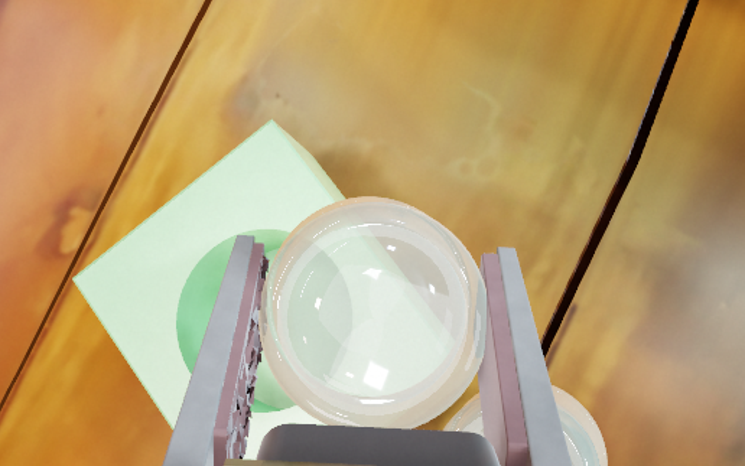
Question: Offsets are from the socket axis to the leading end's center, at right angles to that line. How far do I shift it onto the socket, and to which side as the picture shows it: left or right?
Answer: 36.7 mm to the left
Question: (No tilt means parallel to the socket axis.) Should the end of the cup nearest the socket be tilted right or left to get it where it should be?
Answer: right
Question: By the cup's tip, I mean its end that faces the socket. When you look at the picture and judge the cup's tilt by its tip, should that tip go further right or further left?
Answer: The tip should go further right.
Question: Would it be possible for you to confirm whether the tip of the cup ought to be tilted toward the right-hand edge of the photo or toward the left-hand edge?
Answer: It ought to be tilted toward the right-hand edge.
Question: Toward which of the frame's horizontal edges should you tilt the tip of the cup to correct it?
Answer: Toward the bottom edge
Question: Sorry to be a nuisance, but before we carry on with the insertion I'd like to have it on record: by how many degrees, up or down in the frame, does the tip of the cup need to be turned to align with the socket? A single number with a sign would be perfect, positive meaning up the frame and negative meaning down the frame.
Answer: -8°
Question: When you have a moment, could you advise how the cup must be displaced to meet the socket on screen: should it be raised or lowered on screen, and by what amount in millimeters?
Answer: Lowered, 2.2 mm
